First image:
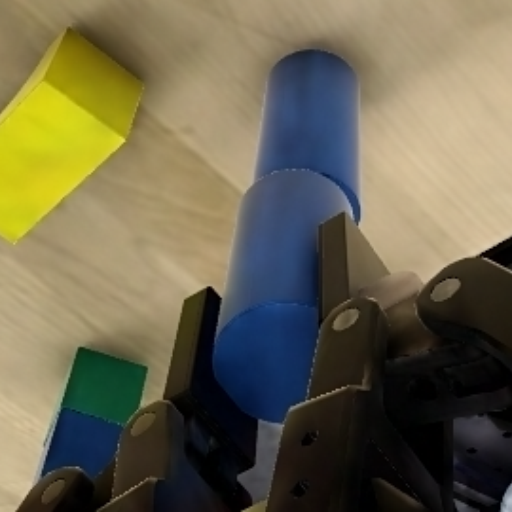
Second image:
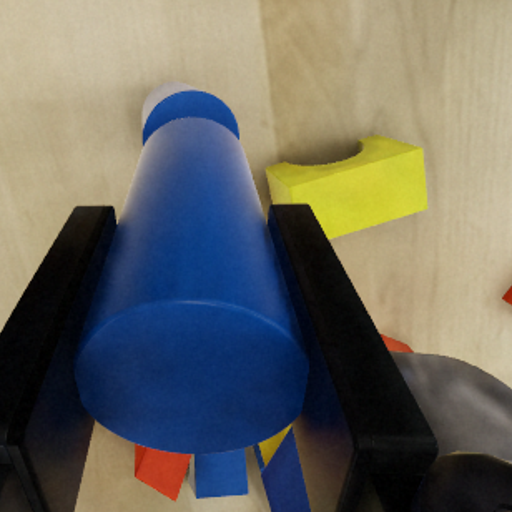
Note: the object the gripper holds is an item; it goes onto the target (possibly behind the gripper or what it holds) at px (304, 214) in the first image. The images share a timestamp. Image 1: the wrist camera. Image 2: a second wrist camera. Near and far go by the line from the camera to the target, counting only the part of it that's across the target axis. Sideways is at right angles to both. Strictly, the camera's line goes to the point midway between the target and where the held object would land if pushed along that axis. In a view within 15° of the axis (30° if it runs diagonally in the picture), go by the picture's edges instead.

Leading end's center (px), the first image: (294, 221)
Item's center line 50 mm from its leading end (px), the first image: (288, 336)
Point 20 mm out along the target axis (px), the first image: (301, 267)
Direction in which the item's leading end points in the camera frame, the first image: [0.02, -0.42, 0.91]
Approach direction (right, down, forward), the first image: [0.04, -0.62, 0.78]
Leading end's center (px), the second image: (192, 166)
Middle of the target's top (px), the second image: (191, 140)
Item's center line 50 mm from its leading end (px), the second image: (191, 322)
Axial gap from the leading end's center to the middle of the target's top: 8.9 mm
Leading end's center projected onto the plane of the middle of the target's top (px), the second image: (188, 158)
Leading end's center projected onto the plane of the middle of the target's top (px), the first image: (296, 198)
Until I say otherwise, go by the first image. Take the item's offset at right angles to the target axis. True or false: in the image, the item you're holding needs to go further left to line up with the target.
False
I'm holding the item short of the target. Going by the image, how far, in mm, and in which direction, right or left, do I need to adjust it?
2.4 mm, right
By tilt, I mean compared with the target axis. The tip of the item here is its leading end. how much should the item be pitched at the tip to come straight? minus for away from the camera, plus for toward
+14°
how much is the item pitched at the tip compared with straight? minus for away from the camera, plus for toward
-14°
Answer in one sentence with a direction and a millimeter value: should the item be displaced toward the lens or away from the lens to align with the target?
It should be displaced 5.2 mm away from the lens.
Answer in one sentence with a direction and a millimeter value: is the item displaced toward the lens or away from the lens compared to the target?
It is displaced 5.2 mm toward the lens.
